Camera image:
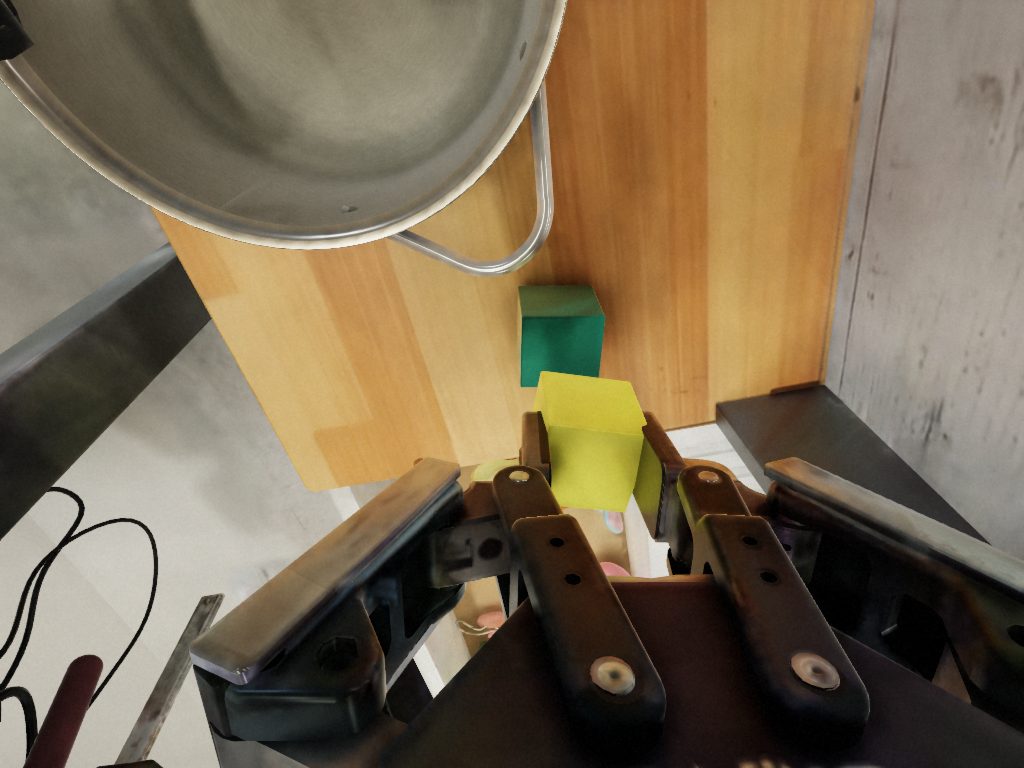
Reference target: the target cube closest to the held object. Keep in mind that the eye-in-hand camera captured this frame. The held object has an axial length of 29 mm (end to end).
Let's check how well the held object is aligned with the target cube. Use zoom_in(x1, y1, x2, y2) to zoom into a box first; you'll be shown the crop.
zoom_in(460, 260, 740, 540)
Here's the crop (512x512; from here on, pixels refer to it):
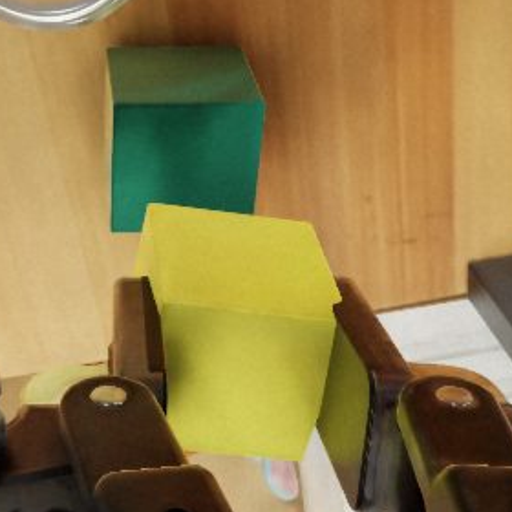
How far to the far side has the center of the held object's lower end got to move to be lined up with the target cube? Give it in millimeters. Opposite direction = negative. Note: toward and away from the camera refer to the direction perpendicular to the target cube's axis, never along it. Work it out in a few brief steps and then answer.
Leading end at (212,279), target cube at (185,171)
Gap along the axis ≈ 26.7 mm
Pushed straight on, it lands at (193,202)
Its miss has a component of 32.6 px to the far side
Scale that way ≈ 4.3 px/mm
Offset = 32.6 / 4.3 = 7.6 mm
Answer: -7.6
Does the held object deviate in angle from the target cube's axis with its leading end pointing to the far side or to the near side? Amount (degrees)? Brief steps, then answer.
If it were straight, the held object would be seen about 36° from end-on
It's seen about 36° from end-on
Its rear end leans 36 - 36 = 0°
Answer: 0°
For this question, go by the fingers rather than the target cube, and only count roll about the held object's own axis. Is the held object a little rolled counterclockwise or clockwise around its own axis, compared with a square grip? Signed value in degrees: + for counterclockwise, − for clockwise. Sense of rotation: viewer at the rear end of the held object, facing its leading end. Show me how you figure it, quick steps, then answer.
Across its leading end, its midline runs from (132,270) to (290,288)
Square in the fingers, that would run from (131,279) to (292,279)
So it's rolled about 8° clockwise
Answer: -8
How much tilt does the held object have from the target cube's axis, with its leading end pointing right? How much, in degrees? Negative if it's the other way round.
0
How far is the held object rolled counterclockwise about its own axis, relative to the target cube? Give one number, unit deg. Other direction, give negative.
-9
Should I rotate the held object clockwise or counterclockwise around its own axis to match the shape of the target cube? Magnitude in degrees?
counterclockwise, 9°
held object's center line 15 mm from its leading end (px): (223,330)
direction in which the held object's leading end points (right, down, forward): [-0.03, -0.53, 0.85]
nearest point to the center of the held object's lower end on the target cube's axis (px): (203,245)
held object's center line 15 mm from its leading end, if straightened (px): (224,331)
